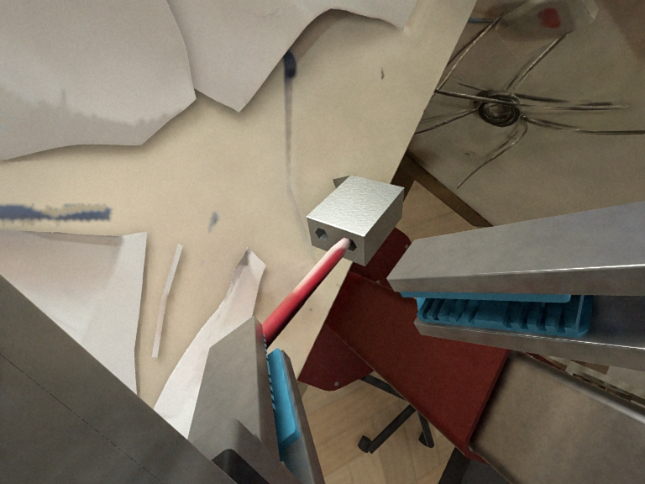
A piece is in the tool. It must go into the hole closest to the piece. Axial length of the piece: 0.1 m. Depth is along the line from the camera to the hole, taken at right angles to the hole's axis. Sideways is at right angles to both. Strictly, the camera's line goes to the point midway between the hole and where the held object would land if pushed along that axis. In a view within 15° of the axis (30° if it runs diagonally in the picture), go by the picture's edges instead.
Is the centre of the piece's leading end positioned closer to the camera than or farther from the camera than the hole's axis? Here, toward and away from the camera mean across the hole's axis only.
closer
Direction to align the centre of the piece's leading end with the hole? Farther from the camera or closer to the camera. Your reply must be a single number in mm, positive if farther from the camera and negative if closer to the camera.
6.6
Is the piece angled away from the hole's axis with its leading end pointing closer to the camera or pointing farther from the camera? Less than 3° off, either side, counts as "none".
none
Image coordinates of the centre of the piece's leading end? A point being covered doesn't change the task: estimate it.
[348, 238]
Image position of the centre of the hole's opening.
[349, 244]
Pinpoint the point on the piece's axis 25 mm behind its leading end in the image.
[325, 265]
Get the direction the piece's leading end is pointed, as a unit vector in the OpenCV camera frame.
[0.56, -0.59, 0.58]
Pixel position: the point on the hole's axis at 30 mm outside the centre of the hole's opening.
[321, 276]
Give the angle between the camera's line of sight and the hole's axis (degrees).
52.0
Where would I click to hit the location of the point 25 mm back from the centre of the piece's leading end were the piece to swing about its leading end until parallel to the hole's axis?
[325, 265]
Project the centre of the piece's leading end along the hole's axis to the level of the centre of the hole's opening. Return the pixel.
[350, 236]
